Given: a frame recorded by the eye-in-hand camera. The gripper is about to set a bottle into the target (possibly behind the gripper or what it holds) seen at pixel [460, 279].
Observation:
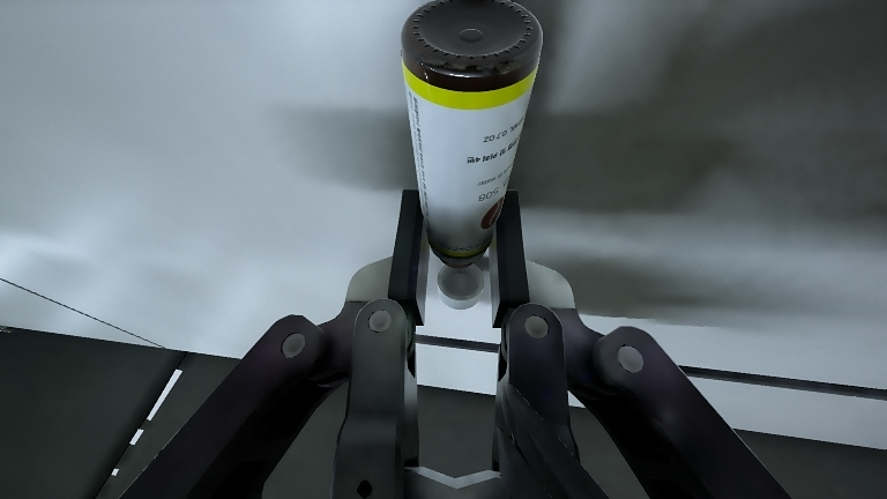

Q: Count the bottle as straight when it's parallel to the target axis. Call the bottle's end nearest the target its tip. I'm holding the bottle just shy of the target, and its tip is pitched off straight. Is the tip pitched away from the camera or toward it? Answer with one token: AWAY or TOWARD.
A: AWAY
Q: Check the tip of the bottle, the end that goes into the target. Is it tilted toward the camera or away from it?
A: Away from it
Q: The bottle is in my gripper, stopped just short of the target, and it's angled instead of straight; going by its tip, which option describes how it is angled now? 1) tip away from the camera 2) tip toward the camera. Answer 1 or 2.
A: 1
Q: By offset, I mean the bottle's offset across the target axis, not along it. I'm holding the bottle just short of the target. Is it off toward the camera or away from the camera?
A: It's off toward the camera.
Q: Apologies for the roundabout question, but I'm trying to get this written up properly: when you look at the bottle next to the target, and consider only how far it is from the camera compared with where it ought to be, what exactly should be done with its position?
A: Move it farther from the camera
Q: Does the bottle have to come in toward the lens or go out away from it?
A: out
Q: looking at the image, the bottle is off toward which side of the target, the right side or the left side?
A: the left side
